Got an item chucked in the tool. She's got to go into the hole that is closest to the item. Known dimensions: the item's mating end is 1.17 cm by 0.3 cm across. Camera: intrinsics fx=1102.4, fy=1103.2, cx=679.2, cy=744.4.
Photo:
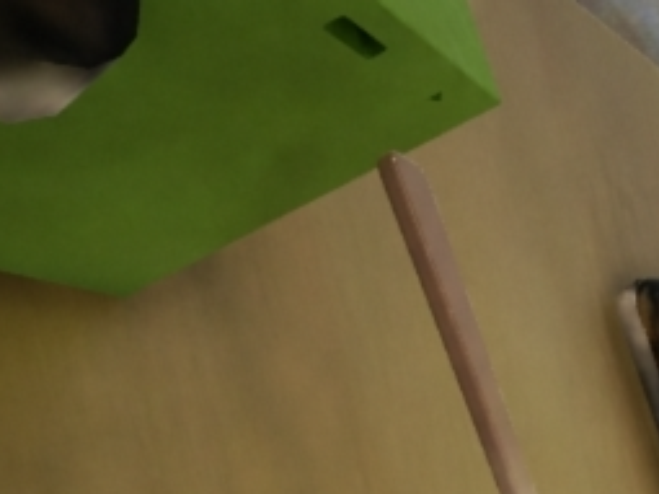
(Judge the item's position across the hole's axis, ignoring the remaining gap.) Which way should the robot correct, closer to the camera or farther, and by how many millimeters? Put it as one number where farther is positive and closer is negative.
-3.3 mm

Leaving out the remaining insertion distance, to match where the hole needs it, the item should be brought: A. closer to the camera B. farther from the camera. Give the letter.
A

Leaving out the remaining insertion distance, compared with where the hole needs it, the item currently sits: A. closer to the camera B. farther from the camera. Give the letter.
B
